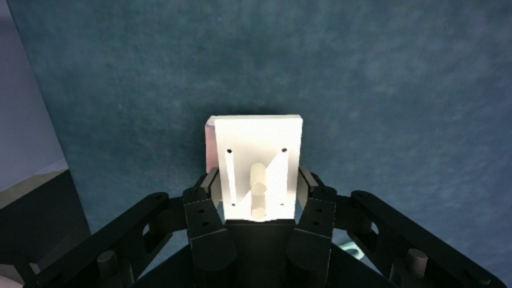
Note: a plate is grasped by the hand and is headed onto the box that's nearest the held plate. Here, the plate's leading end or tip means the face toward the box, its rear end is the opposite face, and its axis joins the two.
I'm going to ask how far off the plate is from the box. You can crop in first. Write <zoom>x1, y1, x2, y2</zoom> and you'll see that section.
<zoom>180, 60, 370, 250</zoom>
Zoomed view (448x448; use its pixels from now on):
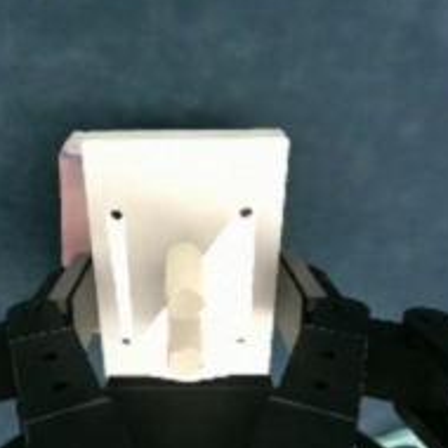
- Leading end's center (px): (185, 268)
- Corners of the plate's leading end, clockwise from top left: (86, 131), (282, 128), (262, 374), (111, 375)
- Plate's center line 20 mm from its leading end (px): (186, 304)
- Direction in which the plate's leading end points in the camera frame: [0.00, -0.41, 0.91]
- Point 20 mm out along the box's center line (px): (129, 293)
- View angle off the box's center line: 33 degrees
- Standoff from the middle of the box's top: 2.3 mm
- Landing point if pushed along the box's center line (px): (185, 264)
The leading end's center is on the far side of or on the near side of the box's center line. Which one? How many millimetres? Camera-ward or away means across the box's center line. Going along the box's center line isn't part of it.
0.8 mm to the far side
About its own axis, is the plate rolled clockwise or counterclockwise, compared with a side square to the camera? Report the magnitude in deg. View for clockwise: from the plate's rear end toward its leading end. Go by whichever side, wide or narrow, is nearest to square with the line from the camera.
0 degrees
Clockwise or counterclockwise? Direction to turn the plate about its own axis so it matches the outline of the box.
Clockwise
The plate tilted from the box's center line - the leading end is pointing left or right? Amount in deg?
0 degrees
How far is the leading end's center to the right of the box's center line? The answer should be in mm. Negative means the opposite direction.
17.4
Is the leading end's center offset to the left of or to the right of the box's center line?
Right
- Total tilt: 1 degree
